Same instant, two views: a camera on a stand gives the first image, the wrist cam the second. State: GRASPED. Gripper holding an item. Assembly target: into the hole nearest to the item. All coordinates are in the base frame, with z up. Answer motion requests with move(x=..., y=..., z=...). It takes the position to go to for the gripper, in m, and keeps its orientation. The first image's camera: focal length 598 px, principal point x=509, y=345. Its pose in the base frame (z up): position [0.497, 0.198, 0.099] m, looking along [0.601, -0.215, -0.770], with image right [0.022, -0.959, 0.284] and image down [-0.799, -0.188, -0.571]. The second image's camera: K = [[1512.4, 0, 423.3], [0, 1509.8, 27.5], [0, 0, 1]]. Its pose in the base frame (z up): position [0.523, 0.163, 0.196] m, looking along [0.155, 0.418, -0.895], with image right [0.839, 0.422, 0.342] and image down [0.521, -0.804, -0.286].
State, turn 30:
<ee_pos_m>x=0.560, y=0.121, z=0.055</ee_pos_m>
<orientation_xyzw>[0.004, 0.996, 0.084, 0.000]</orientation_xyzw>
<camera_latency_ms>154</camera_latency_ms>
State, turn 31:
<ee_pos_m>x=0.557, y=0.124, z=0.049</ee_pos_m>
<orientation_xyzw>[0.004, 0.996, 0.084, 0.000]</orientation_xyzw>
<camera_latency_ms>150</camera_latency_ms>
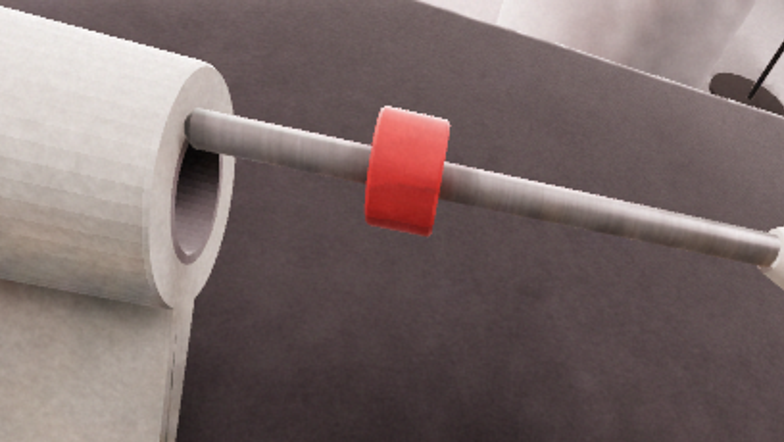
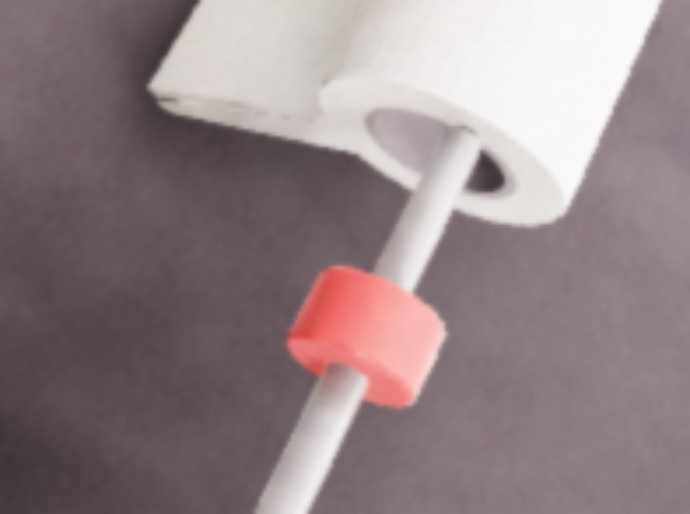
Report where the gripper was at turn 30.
x=0.560, y=0.121, z=0.055
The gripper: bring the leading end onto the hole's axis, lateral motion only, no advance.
move(x=0.558, y=0.124, z=0.038)
